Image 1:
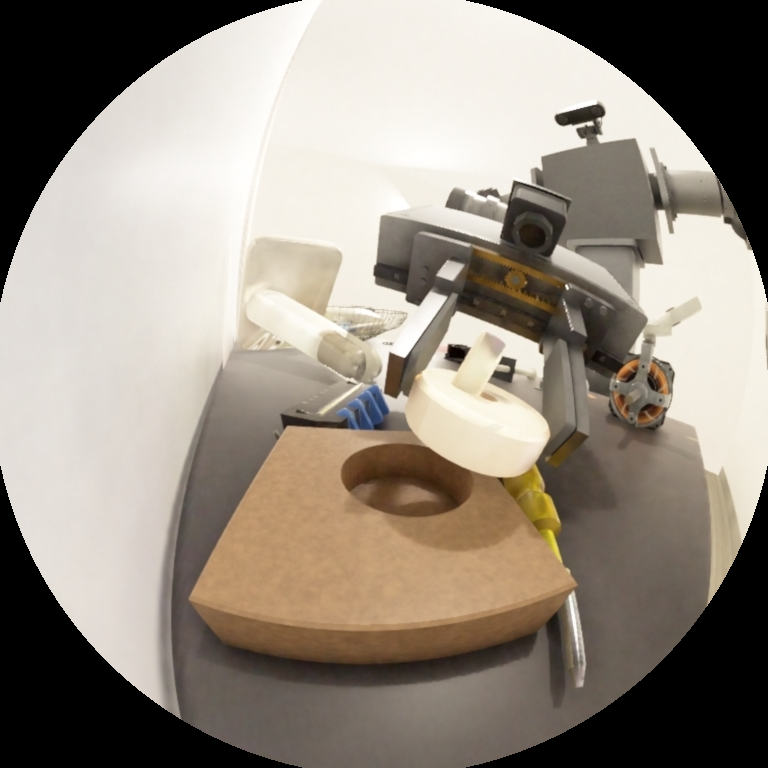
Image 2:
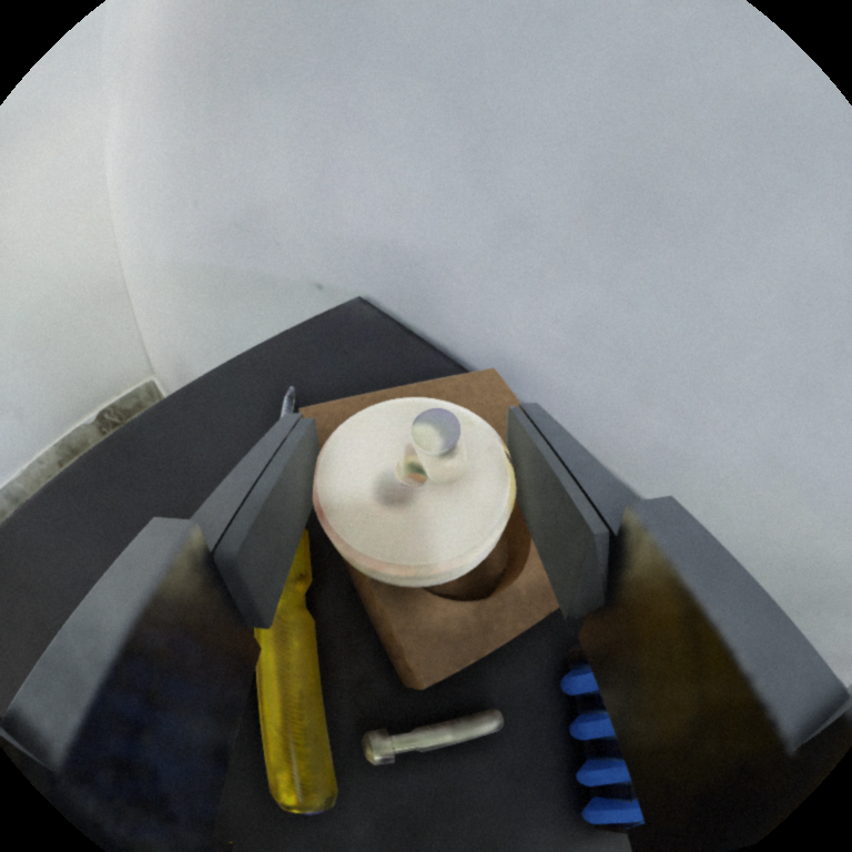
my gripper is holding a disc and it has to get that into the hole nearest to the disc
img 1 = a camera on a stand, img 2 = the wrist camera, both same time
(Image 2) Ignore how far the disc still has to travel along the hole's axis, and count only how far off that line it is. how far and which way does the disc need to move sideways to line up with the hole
17 mm right
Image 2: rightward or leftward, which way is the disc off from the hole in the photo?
leftward
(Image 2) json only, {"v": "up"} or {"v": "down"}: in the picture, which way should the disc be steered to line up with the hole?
{"v": "up"}
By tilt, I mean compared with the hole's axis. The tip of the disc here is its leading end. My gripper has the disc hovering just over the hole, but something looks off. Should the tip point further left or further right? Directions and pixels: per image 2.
Further left.
